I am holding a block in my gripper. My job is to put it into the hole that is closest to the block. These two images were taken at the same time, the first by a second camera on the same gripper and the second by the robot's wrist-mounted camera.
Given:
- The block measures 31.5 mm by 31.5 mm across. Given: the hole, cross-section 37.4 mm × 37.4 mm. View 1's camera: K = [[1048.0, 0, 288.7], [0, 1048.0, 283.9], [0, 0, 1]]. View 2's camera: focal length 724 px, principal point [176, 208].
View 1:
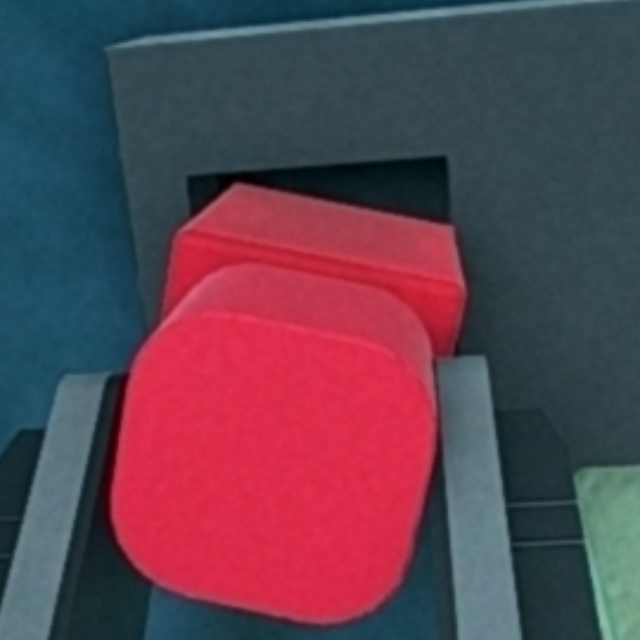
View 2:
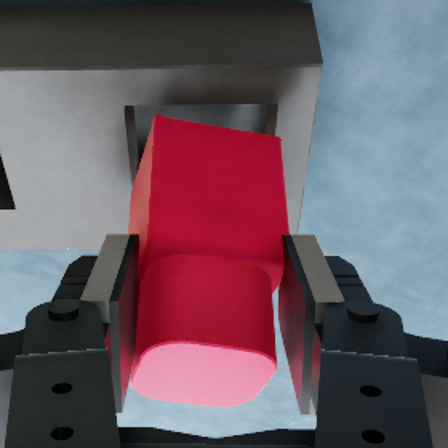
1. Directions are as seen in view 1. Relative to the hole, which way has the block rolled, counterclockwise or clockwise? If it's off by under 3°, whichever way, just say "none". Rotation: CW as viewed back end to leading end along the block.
Clockwise
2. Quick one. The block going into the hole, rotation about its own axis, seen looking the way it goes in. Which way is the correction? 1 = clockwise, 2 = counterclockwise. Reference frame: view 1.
2
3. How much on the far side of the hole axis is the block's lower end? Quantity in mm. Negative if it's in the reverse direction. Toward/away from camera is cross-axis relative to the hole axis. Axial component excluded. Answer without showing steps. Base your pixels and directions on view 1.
1.6
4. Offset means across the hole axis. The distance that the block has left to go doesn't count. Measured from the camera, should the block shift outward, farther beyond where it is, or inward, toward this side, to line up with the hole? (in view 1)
Inward
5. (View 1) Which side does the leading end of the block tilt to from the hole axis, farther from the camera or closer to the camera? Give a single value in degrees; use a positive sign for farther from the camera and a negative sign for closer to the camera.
4
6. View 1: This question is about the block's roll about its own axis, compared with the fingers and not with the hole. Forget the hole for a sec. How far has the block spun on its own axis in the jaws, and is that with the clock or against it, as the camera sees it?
15 degrees with the clock
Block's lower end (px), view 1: [321, 310]
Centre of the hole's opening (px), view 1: [326, 291]
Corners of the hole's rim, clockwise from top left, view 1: [185, 175], [448, 155], [462, 404], [215, 415]
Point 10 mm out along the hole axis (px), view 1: [320, 313]
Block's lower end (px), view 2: [202, 167]
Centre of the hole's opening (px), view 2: [200, 160]
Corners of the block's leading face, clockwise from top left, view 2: [155, 112], [282, 136], [242, 213], [130, 194]
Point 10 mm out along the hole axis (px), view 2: [201, 188]
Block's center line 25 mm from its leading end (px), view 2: [202, 247]
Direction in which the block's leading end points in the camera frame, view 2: [0.02, -0.78, 0.62]
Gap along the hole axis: 4.0 mm
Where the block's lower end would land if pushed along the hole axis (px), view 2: [202, 156]
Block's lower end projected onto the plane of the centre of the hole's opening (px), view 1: [324, 302]
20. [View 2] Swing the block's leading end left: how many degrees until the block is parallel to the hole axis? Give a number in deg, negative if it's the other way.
1
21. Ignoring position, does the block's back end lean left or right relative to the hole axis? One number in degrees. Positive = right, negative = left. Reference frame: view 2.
-1
